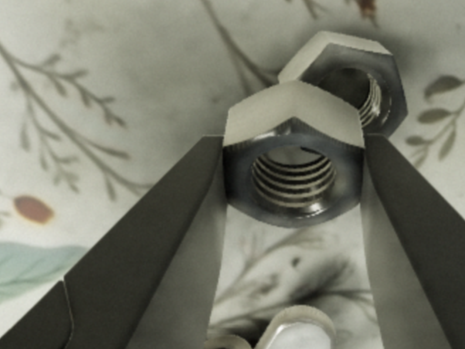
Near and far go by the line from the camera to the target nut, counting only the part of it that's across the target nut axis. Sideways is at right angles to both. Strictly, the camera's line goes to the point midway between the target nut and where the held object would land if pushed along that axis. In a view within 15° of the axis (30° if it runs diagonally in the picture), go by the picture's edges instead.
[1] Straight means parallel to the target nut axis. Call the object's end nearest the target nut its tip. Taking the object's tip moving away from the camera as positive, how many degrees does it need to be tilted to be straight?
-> 12°
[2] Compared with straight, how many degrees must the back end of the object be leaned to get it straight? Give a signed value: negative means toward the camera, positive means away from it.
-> -12°
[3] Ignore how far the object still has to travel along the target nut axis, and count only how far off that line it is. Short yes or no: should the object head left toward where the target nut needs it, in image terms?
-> No
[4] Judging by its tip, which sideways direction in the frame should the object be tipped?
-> Left
